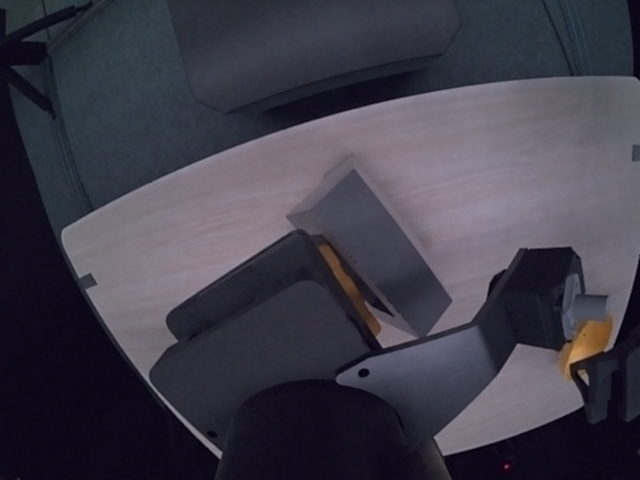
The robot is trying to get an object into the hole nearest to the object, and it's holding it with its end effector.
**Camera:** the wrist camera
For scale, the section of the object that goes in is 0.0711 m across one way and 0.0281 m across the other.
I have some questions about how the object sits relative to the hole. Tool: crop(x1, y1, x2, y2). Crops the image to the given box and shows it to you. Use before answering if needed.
crop(240, 160, 410, 330)
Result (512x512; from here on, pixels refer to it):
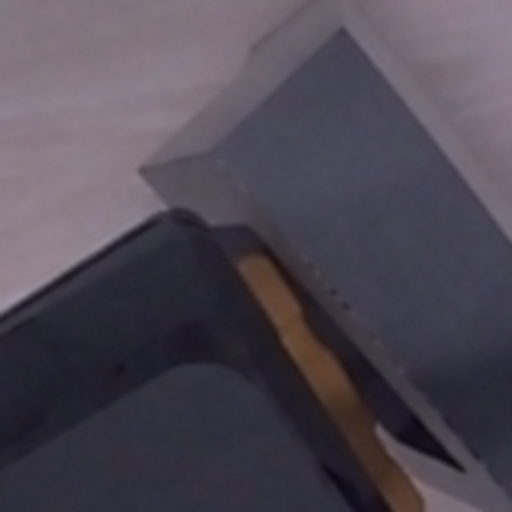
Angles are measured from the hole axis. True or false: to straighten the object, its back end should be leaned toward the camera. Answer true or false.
false
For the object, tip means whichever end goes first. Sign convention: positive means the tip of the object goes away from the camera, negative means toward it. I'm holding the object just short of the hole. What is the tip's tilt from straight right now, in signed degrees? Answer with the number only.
16
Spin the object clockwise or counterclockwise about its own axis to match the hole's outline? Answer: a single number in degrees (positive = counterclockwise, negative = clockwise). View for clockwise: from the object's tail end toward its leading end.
0
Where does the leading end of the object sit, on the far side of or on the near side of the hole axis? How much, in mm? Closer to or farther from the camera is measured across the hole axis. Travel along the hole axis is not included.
Can't tell exactly from this view: somewhere between 4.0 mm to the near side and 9.0 mm to the far side. I'd look again from closer, or from another side.
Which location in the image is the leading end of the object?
x=318, y=386
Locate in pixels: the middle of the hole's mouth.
x=334, y=350
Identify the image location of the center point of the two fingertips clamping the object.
x=210, y=472
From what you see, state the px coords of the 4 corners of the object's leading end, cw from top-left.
x=201, y=263, x=268, y=247, x=433, y=506, x=356, y=494
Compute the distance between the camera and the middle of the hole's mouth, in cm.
19.9 cm
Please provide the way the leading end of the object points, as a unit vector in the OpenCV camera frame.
[0.68, -0.55, 0.48]
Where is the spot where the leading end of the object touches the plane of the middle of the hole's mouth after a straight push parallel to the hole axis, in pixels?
x=344, y=357
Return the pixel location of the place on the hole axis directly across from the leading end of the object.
x=307, y=379
